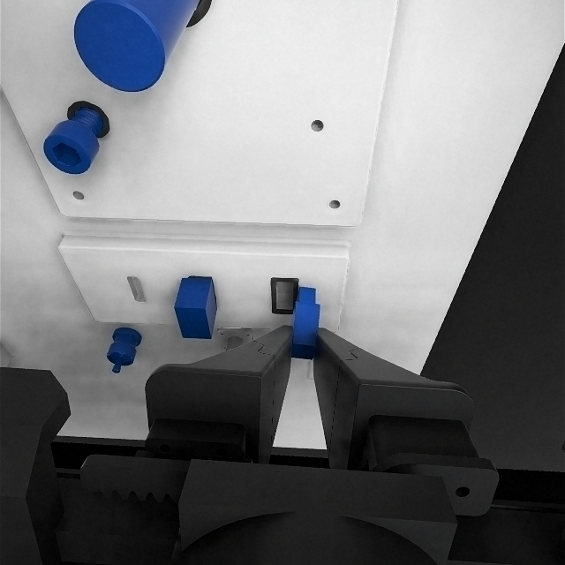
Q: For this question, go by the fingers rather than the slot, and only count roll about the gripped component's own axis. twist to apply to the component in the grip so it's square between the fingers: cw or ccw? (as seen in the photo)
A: ccw
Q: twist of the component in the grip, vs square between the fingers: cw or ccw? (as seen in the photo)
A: cw
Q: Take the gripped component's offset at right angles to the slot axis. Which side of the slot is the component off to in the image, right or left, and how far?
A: Right, 8.4 mm
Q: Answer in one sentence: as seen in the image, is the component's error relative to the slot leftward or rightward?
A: Its error is rightward.
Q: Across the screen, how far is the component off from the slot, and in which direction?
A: 8.4 mm to the right
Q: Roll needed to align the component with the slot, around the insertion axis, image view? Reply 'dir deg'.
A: ccw 7
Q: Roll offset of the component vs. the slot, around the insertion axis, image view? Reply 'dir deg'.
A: cw 7
